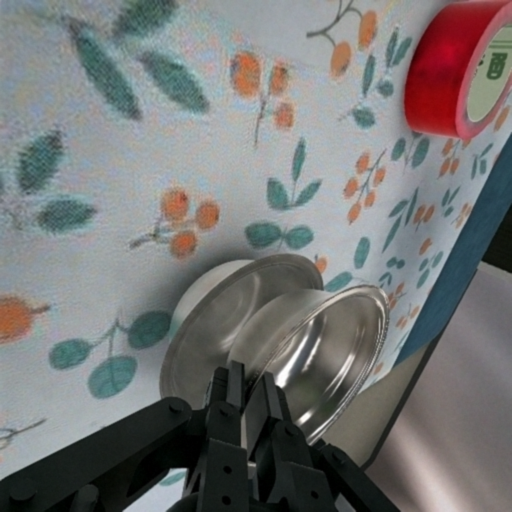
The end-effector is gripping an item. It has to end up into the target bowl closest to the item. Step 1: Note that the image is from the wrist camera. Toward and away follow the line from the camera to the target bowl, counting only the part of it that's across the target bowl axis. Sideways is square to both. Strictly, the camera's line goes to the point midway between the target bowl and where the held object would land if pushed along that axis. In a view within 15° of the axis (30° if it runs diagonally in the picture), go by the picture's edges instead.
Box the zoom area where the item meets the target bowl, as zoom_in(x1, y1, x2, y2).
zoom_in(100, 160, 380, 440)
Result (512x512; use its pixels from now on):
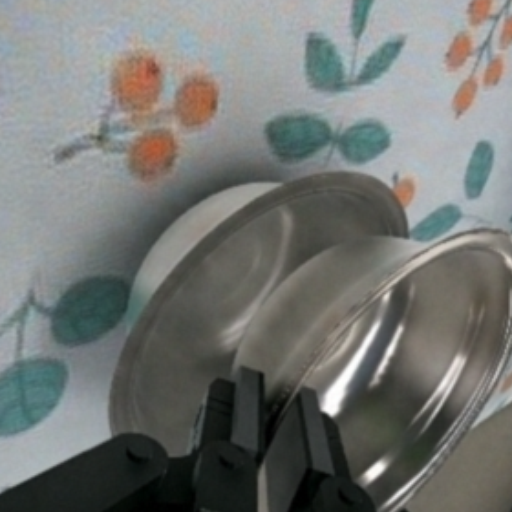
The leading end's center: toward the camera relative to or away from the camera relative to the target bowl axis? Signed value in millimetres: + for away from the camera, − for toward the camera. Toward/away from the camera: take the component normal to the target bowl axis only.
7
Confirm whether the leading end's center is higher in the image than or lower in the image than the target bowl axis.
higher
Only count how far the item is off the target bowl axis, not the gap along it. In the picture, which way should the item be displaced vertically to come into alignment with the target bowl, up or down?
Down
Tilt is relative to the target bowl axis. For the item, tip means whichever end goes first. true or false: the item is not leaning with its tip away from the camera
false
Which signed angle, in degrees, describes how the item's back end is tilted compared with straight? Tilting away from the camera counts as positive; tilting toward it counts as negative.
-1.9°
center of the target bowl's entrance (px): (282, 333)
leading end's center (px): (314, 329)
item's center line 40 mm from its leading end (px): (392, 400)
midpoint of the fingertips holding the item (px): (264, 420)
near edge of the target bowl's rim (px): (202, 259)
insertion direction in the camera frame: [-0.61, -0.44, 0.66]
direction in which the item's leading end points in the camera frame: [-0.61, -0.41, 0.68]
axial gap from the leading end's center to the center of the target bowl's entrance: 5 mm
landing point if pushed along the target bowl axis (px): (306, 322)
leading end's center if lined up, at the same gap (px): (290, 341)
